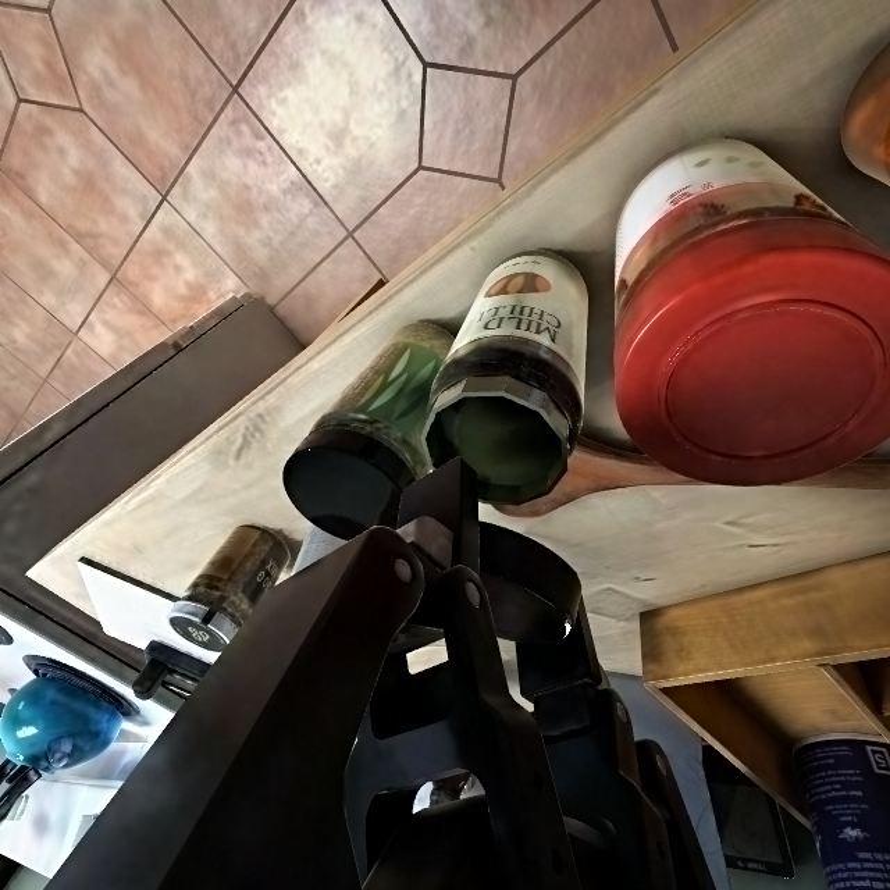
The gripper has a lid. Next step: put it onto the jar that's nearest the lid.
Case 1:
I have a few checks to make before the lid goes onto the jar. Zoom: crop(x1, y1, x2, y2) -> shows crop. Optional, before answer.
crop(270, 210, 710, 650)
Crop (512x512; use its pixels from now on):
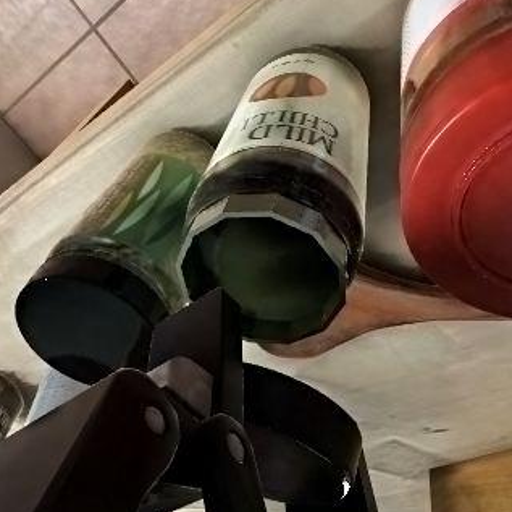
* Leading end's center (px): (259, 415)
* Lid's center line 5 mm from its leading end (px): (253, 433)
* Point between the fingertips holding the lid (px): (261, 368)
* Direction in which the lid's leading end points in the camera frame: [0.34, -0.74, 0.57]
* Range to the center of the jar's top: 13.8 cm
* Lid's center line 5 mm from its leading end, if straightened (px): (255, 432)
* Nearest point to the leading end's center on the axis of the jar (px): (240, 347)
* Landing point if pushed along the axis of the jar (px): (273, 350)

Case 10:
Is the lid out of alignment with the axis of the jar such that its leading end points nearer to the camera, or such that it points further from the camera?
Nearer

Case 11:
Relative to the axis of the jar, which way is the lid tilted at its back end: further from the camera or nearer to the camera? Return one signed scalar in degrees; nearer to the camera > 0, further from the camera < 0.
-11.9

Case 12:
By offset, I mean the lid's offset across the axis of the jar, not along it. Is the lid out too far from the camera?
Yes

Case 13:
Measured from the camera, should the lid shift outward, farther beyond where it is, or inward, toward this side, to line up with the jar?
Inward

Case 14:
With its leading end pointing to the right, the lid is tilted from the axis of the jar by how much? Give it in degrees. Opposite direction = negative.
4.7
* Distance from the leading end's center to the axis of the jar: 23.5 mm
